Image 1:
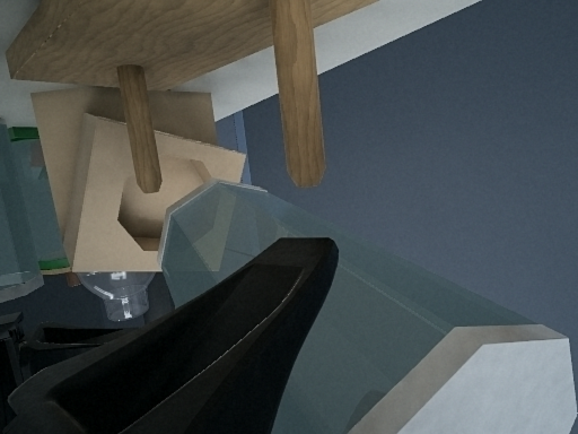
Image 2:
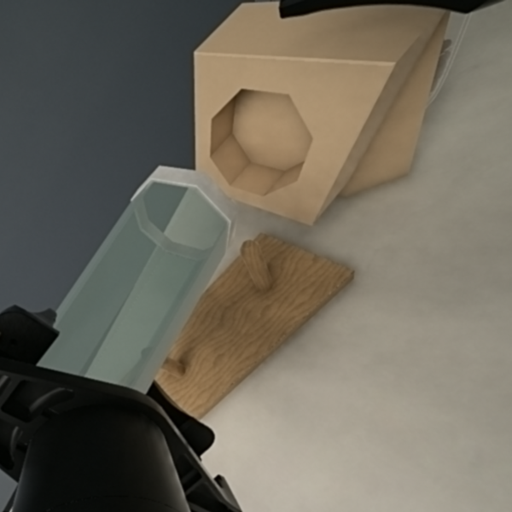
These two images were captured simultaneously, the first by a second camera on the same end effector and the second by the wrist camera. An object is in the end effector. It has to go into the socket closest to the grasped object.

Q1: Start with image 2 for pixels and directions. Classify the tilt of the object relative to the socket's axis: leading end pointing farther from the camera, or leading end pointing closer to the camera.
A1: farther

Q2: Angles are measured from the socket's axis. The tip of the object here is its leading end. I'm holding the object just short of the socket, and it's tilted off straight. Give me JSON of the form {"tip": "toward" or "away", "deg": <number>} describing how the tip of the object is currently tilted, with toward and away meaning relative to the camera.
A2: {"tip": "away", "deg": 5}

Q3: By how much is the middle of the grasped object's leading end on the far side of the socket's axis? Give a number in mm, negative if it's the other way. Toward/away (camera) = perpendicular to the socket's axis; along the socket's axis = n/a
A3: 1.0

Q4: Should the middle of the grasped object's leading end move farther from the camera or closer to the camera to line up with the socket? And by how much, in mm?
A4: closer, 1.0 mm

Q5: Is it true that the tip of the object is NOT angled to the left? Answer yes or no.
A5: no

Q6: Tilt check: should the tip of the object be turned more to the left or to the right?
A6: right
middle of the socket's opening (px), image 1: (173, 205)
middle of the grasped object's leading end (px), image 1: (223, 240)
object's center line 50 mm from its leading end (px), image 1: (251, 270)
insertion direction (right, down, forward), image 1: [-0.60, -0.28, 0.75]
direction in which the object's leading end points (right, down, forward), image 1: [-0.45, -0.25, 0.86]
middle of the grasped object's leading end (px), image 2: (185, 214)
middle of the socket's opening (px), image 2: (253, 149)
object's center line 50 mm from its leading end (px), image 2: (153, 265)
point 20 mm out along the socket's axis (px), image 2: (238, 166)
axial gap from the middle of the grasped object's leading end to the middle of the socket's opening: 80.6 mm
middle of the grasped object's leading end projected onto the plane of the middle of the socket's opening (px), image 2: (247, 145)
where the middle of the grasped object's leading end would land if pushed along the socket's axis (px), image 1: (179, 208)

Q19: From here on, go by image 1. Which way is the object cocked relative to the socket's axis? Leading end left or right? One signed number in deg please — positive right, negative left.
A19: 10

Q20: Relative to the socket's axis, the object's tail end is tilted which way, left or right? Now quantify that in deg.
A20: left, 10°
